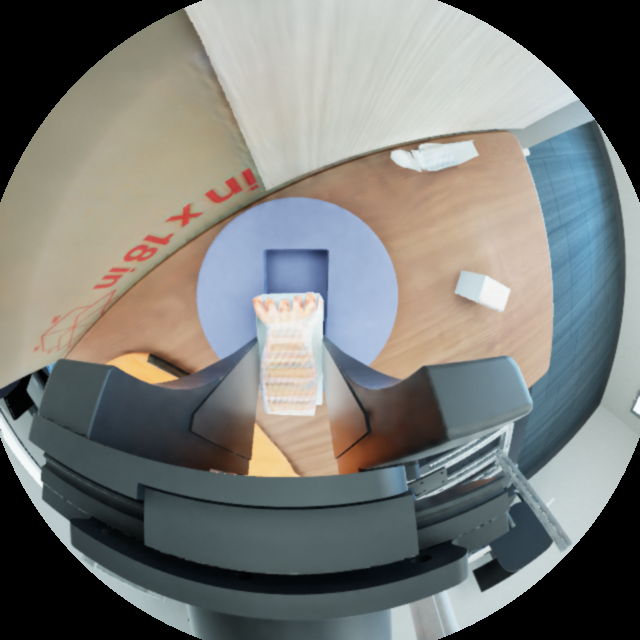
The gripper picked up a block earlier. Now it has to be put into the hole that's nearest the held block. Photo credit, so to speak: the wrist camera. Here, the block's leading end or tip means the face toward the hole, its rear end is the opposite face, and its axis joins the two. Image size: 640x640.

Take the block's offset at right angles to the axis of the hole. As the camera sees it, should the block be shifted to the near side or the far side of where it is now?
the near side

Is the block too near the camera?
No

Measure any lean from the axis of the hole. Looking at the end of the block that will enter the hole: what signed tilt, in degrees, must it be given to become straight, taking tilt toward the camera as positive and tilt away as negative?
3°

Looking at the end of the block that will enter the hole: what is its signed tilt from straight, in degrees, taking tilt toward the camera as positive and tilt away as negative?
-3°
